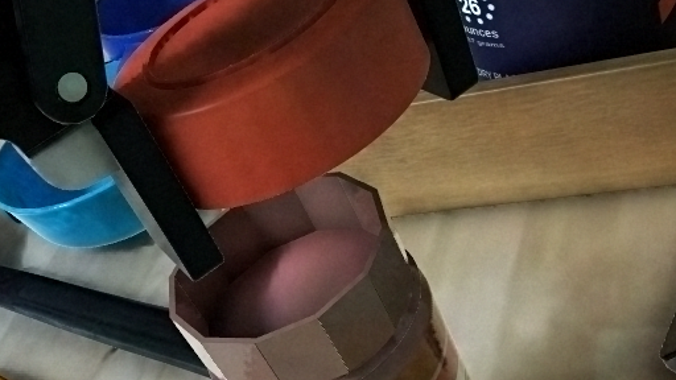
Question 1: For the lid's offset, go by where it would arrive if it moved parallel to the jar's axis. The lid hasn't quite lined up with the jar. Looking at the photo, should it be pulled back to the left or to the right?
It should be pulled back to the left.
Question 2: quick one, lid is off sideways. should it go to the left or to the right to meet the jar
to the left
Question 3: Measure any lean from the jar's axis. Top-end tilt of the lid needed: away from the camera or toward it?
The top end needs tilting 5° toward the camera.
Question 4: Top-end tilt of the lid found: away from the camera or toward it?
The top end is tilted 5° away from the camera.
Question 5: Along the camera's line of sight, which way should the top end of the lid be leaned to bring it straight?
Toward the camera
